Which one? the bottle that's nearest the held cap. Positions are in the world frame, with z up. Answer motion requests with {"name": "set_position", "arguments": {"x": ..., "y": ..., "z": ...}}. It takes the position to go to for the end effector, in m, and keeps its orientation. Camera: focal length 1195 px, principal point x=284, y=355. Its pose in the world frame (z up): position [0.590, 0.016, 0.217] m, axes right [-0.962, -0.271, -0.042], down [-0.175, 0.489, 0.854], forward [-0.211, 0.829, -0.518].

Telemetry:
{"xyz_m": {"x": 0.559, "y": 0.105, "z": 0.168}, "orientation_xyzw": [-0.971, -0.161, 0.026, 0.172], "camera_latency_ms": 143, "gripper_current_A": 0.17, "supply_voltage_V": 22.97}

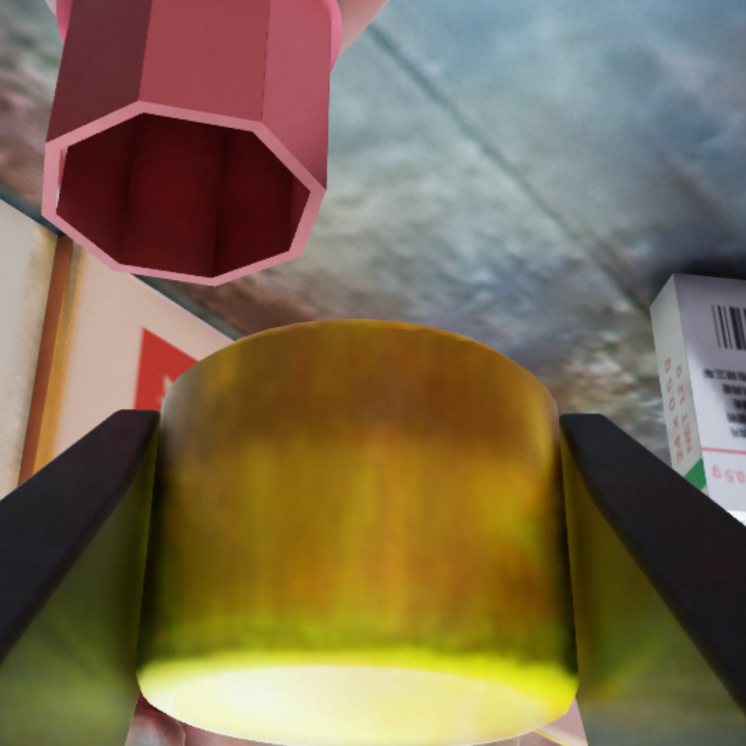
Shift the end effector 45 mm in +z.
{"name": "set_position", "arguments": {"x": 0.559, "y": 0.105, "z": 0.213}}

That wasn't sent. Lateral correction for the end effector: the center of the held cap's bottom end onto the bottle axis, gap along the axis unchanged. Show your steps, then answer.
Now at {"x": 0.559, "y": 0.105, "z": 0.168}
Move by {"x": 0.017, "y": 0.005, "z": 0.000}
x: 0.559 + 0.017 = 0.576
y: 0.105 + 0.005 = 0.110
z: 0.168 + 0.000 = 0.168
So: {"name": "set_position", "arguments": {"x": 0.576, "y": 0.110, "z": 0.168}}

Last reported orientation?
[-0.971, -0.161, 0.026, 0.172]
